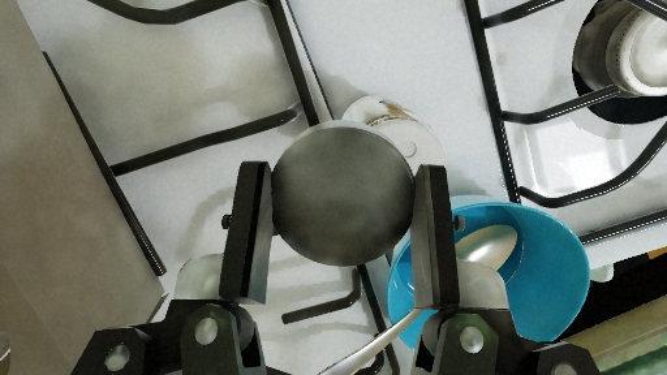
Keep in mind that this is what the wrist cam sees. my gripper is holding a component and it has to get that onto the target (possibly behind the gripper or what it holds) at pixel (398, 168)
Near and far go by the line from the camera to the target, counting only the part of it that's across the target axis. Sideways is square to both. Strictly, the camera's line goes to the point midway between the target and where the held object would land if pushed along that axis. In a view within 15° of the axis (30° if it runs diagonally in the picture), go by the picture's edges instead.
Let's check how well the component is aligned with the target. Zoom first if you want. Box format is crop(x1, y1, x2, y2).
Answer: crop(200, 0, 560, 360)
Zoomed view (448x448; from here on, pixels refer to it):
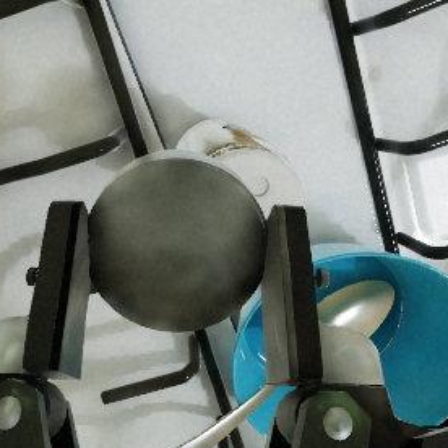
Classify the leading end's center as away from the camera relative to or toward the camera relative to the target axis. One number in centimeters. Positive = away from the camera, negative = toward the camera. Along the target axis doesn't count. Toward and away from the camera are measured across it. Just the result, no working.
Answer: -0.97
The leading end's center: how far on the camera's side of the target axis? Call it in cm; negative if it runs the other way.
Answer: 0.97
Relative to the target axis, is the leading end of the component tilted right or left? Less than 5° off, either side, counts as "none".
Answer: none
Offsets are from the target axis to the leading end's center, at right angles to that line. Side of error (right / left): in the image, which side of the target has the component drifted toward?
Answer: Left
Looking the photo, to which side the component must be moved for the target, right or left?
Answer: Right
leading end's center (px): (175, 233)
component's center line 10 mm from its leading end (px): (175, 246)
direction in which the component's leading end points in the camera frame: [0.01, -0.33, 0.94]
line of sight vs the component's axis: 20°
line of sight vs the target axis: 20°
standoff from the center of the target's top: 2.54 cm
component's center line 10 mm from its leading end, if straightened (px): (176, 246)
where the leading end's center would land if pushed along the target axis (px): (173, 207)
